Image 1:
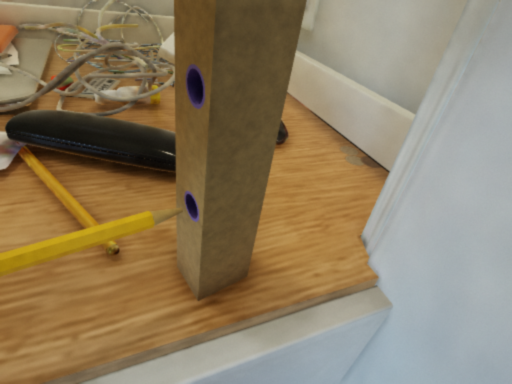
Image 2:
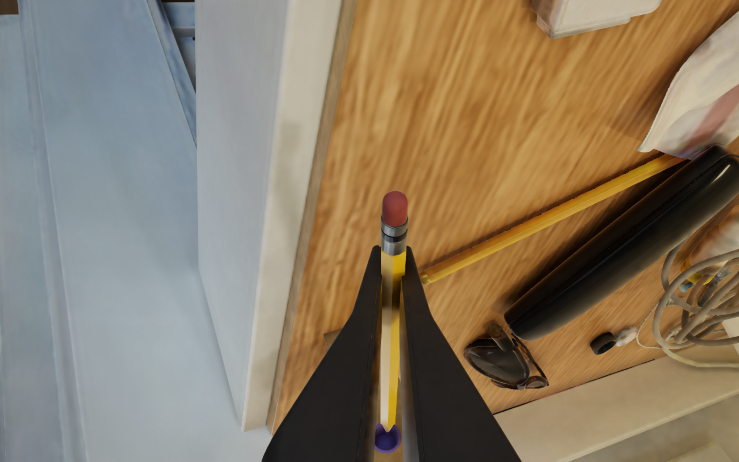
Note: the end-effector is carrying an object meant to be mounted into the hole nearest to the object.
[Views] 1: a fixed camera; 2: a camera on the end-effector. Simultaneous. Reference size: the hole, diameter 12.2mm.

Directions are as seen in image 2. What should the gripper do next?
Move the object 2.3 mm toward the viewer. Then push it straight in.

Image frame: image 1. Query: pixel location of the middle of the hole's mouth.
(191, 206)

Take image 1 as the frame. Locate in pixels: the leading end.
(182, 209)

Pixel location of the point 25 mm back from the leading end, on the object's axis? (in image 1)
(127, 226)

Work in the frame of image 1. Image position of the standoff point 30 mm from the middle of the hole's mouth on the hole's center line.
(125, 227)

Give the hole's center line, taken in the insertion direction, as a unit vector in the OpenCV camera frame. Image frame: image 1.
[0.80, -0.26, 0.54]

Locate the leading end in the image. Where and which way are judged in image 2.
(387, 429)

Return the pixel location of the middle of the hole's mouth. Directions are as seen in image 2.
(385, 437)

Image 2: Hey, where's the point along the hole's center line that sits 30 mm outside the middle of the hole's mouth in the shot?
(386, 414)

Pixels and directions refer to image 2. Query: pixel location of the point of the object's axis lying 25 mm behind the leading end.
(388, 412)

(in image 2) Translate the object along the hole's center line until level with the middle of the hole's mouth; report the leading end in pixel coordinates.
(387, 432)

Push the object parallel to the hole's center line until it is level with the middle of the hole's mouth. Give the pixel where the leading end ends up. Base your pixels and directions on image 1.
(189, 207)

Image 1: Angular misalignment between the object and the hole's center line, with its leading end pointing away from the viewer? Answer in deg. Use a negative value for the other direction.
1
